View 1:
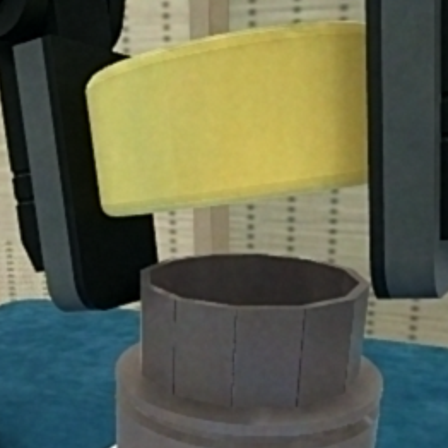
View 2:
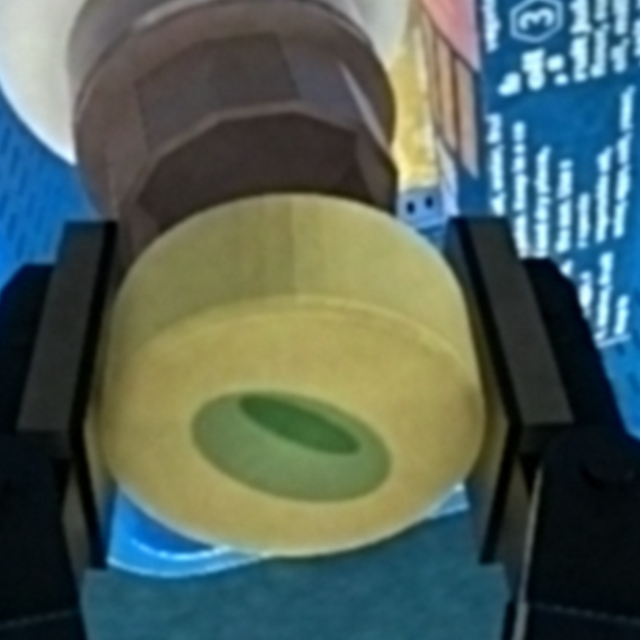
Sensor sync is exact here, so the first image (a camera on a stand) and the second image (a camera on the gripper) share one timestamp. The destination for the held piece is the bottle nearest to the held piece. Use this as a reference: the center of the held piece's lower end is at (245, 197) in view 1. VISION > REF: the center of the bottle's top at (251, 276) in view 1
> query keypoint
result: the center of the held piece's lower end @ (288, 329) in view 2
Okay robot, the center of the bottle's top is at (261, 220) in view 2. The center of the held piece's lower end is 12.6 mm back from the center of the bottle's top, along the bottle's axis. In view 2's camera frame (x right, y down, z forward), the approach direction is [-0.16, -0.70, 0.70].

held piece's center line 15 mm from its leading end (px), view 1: (235, 83)
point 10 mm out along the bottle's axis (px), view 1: (254, 210)
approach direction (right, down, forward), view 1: [0.01, 0.93, 0.37]
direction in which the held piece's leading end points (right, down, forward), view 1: [0.13, 0.96, 0.23]
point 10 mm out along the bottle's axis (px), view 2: (278, 278)
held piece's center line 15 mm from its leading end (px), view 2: (292, 428)
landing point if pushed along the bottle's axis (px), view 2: (267, 254)
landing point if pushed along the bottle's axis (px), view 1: (241, 285)
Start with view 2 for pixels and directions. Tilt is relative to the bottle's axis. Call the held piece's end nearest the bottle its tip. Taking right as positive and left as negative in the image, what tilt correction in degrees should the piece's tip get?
-9°
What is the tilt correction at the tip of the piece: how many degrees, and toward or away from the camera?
5° toward the camera
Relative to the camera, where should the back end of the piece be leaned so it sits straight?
Away from the camera
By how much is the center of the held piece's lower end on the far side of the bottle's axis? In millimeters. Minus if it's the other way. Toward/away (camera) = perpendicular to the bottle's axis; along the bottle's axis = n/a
+6
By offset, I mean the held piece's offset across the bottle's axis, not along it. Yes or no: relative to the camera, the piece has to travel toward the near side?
Yes
